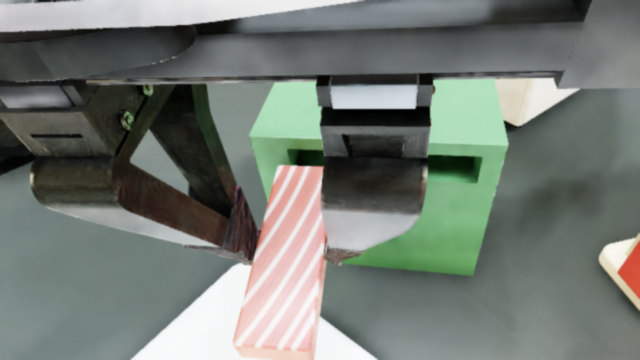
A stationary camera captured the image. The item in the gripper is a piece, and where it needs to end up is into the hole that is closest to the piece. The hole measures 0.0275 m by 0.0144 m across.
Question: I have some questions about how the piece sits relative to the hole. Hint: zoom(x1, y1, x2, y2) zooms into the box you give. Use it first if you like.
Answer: zoom(120, 70, 410, 360)
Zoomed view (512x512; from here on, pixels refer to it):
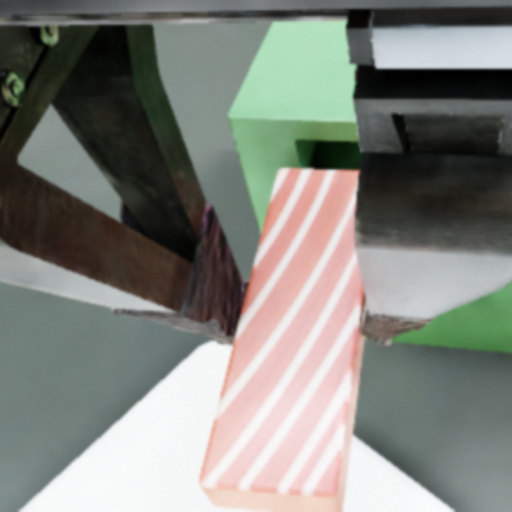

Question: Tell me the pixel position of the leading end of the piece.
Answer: (330, 183)

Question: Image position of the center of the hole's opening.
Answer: (354, 164)

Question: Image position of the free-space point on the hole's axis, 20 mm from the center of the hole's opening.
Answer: (338, 225)

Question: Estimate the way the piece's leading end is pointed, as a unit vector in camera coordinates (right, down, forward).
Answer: [0.12, -0.75, 0.65]

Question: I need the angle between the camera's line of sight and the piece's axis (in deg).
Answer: 49

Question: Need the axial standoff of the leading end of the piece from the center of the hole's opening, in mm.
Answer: 4

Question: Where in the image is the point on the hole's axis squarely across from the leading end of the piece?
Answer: (351, 175)

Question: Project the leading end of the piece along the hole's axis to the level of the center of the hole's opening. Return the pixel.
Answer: (333, 172)

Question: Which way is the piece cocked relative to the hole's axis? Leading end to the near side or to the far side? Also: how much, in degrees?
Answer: 3 degrees to the near side

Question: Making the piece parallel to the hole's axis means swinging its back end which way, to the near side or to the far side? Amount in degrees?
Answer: 3 degrees to the near side

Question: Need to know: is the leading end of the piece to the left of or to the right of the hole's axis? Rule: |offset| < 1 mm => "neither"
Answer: left

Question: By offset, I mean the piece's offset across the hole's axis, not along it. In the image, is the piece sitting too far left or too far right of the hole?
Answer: Left

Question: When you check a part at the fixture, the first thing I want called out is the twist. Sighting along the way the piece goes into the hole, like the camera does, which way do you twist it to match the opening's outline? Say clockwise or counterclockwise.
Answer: counterclockwise

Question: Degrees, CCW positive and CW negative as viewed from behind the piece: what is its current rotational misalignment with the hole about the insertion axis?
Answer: -2°

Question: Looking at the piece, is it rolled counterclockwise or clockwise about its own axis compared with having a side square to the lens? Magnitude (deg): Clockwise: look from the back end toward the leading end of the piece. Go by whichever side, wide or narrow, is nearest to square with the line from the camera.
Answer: 13 degrees counterclockwise

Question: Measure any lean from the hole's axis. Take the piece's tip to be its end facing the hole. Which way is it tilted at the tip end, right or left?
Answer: left

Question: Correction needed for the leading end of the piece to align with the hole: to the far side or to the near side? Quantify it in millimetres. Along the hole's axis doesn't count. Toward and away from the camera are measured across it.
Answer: 5 mm to the near side
